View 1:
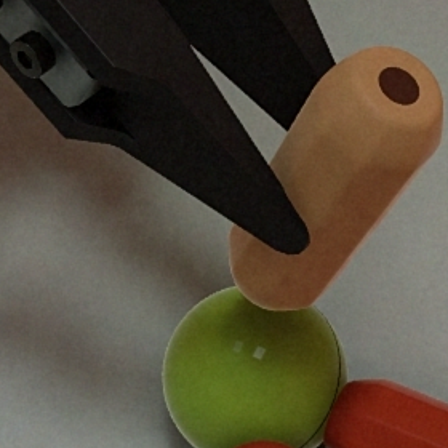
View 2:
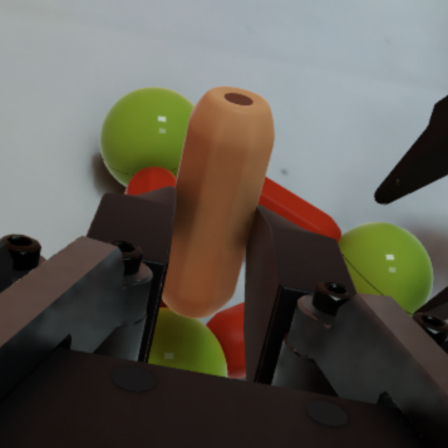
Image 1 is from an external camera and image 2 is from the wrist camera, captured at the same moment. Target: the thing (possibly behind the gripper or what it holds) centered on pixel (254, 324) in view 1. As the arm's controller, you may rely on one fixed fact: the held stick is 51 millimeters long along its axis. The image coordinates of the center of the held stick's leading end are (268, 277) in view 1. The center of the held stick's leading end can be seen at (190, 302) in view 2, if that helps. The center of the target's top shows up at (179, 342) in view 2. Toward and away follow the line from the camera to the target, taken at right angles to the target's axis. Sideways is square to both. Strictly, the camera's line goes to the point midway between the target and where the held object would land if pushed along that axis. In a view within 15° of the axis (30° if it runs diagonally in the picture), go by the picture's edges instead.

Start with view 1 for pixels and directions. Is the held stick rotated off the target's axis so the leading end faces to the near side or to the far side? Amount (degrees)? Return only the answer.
far side, 5.4°
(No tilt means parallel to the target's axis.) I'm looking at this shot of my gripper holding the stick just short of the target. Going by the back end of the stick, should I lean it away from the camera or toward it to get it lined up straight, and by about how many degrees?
Away from the camera, 5.4°
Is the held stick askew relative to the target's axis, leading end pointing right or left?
left
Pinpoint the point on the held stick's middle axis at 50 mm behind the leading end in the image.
(397, 87)
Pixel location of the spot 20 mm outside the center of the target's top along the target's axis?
(251, 253)
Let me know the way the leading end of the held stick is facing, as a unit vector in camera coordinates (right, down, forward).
[-0.39, 0.37, 0.85]
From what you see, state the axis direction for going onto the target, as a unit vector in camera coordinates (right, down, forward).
[-0.04, 0.47, 0.88]
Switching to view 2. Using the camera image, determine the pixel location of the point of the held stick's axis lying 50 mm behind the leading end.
(238, 101)
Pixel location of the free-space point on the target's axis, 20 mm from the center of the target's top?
(205, 296)
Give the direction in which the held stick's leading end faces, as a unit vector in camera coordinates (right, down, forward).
[-0.22, 0.87, 0.44]
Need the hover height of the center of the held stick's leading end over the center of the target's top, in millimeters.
13.7 mm
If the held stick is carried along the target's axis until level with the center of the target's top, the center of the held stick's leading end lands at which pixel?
(173, 333)
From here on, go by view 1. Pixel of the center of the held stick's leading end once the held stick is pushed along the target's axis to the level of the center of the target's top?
(269, 324)
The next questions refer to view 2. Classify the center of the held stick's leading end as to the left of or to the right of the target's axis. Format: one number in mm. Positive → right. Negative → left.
-2.1
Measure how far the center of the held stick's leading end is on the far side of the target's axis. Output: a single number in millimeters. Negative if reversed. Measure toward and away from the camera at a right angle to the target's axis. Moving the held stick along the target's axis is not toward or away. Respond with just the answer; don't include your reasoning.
1.5
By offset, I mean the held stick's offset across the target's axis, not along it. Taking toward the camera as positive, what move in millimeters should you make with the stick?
1.5 mm
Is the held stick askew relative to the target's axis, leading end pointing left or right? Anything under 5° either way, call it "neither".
right
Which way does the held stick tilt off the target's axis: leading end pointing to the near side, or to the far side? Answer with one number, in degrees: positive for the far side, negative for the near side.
-16.1
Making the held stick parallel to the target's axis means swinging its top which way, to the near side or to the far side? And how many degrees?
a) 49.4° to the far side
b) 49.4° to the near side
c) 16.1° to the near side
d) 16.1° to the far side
c
